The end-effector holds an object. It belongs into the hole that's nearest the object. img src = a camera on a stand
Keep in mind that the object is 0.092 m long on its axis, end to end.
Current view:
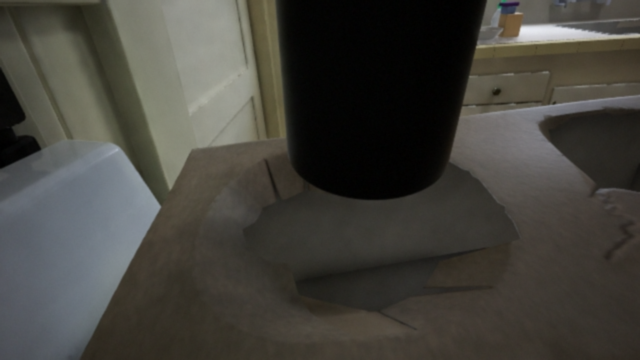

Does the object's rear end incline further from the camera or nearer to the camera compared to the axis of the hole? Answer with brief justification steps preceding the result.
If it were straight, the object would be seen about 66° from end-on
It's seen about 58° from end-on
Its rear end leans 66 - 58 = 8° nearer to the camera, so its lower end points further from the camera
Answer: nearer
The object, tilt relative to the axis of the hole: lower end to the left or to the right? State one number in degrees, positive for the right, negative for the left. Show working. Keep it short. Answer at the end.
Lower end at (365, 151)
30 mm back along its center line: (374, 27)
If it were straight, that would be at (364, 24)
The difference has a component of 9.0 px to the right
At about 4.81 px/mm, that's 9.0 / 4.81 = 1.9 mm
Its rear end leans asin(1.9 / 30) = 4° that way, so its lower end points to the left
Answer: -4
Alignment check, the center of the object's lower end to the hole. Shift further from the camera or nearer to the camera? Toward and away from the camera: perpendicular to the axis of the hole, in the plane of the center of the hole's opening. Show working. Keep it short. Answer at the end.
Lower end at (365, 151), hole at (345, 203)
Gap along the axis ≈ 13.1 mm
Pushed straight in, it lands at (366, 194)
Its miss has a component of 8.8 px further from the camera
Scale that way ≈ 1.94 px/mm
Offset = 8.8 / 1.94 = 4.5 mm
Answer: nearer
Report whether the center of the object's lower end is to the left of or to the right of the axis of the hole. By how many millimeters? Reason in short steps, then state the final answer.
Lower end at (365, 151), hole at (345, 203)
Gap along the axis ≈ 13.1 mm
Pushed straight in, it lands at (366, 194)
Its miss has a component of 21.2 px to the right
Scale that way ≈ 3.64 px/mm
Offset = 21.2 / 3.64 = 5.8 mm
Answer: 5.8 mm right
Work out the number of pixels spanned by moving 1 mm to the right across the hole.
3.7
